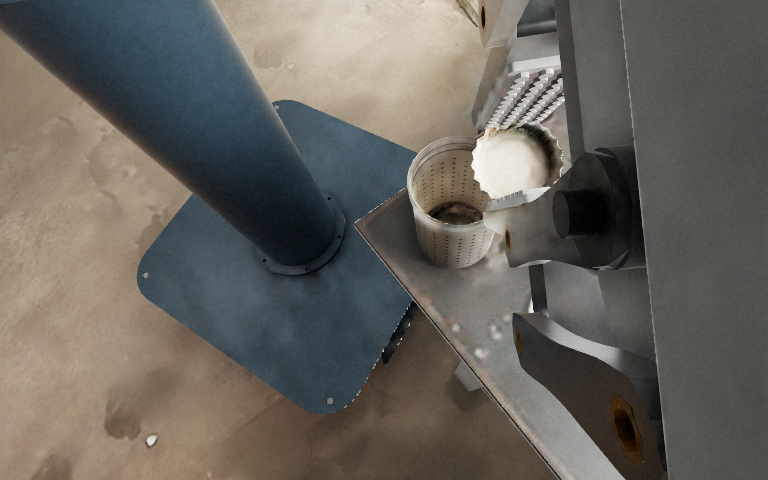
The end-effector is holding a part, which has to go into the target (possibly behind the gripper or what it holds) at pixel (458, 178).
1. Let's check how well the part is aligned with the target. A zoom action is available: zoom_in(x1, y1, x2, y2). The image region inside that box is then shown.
zoom_in(280, 0, 670, 390)
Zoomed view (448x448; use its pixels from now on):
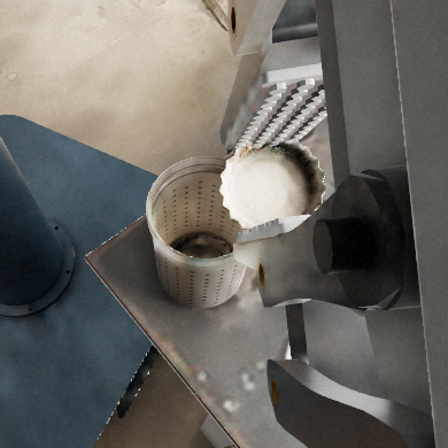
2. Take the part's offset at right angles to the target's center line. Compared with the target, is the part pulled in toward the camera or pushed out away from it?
Pushed out
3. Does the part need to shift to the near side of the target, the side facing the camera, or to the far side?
near
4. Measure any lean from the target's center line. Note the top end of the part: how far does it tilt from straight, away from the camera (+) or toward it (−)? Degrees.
-23°
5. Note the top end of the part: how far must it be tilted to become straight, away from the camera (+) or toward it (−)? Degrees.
23°
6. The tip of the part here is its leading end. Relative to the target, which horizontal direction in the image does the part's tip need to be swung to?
Right
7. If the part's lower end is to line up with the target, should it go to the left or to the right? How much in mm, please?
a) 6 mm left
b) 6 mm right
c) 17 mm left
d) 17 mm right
c
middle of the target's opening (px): [205, 205]
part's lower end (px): [267, 188]
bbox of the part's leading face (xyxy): [224, 145, 312, 231]
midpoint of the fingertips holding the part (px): [268, 187]
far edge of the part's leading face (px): [278, 146]
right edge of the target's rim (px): [265, 215]
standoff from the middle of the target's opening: 8 mm
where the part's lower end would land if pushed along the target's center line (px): [263, 201]
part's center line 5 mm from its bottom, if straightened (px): [270, 179]
